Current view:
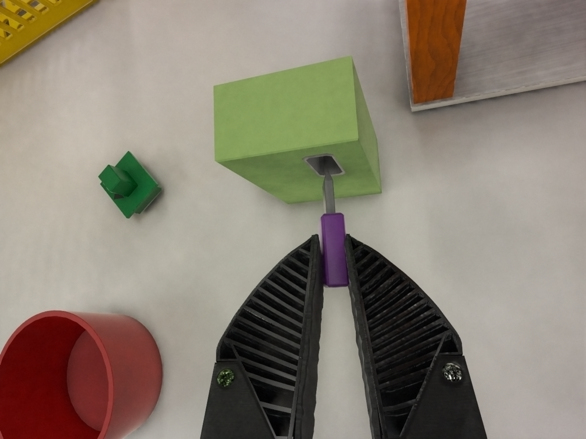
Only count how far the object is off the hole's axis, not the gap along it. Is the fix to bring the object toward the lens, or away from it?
Toward the lens, 6 mm.
